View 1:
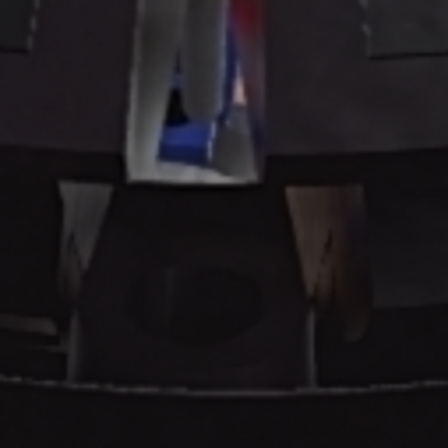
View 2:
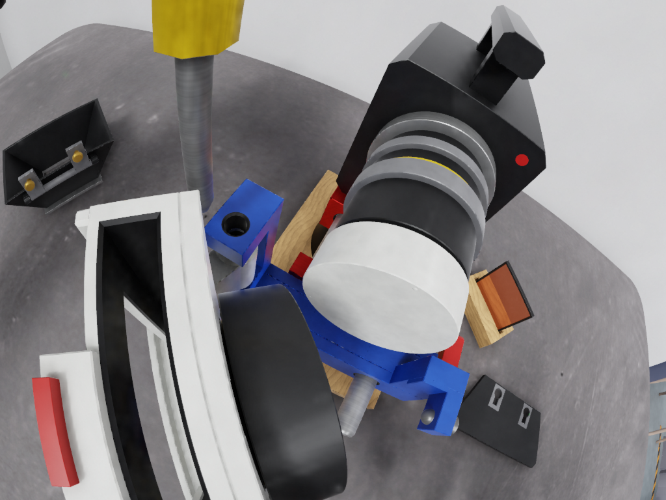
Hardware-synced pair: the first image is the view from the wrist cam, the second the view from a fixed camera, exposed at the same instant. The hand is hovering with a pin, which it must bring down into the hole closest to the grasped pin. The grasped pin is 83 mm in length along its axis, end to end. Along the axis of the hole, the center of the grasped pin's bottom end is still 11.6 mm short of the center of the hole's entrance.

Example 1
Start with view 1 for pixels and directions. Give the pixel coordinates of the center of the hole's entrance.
(173, 107)
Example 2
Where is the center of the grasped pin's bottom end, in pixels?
(202, 117)
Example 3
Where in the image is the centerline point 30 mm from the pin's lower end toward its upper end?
(203, 29)
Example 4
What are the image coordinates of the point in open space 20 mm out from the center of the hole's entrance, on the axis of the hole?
(170, 57)
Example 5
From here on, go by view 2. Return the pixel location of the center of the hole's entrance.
(235, 224)
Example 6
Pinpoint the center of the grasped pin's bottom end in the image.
(202, 207)
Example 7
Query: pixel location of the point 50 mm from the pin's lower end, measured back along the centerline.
(194, 44)
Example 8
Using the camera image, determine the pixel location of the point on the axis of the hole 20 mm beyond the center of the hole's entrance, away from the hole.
(236, 185)
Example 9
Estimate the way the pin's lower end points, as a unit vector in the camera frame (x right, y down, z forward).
[-0.28, 0.44, 0.85]
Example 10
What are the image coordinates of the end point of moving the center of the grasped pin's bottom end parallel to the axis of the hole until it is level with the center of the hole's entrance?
(205, 228)
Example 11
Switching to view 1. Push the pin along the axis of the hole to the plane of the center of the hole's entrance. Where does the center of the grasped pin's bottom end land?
(202, 144)
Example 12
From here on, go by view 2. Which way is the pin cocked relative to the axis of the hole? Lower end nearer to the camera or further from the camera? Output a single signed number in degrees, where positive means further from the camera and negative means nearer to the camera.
+0.9
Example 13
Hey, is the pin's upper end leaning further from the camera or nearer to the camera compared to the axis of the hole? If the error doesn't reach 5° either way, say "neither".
neither
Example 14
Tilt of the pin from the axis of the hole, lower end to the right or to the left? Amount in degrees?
Left, 0.7°
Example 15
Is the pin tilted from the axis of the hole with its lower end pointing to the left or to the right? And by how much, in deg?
Left, 0.7°
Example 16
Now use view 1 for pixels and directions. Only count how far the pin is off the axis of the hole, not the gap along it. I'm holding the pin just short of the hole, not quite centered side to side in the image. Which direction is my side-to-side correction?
Leftward.
